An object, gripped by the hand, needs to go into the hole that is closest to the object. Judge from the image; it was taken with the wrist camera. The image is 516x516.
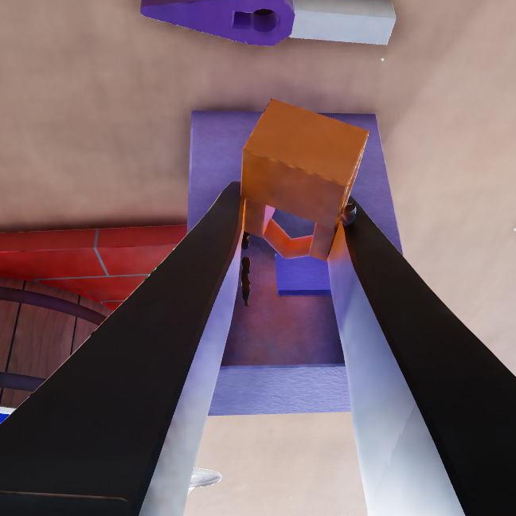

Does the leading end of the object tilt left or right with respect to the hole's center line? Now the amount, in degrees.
0°

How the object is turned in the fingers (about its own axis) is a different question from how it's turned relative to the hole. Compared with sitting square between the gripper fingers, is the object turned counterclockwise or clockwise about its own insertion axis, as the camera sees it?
Clockwise

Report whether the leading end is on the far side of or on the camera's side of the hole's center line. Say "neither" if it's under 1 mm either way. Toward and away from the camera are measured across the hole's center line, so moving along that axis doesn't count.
neither

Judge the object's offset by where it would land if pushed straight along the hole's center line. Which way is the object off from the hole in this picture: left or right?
left

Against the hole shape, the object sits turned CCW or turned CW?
CW

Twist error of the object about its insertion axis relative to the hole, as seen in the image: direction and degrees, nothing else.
clockwise 24°
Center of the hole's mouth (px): (324,273)
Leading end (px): (287,253)
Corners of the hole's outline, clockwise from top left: (274,253), (368,252), (374,294), (277,295)
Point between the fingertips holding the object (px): (290,206)
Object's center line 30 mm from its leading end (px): (301,173)
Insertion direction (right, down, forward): [-0.09, 0.58, 0.81]
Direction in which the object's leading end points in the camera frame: [-0.08, 0.58, 0.81]
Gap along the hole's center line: 4 mm
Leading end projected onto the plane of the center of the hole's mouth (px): (285,262)
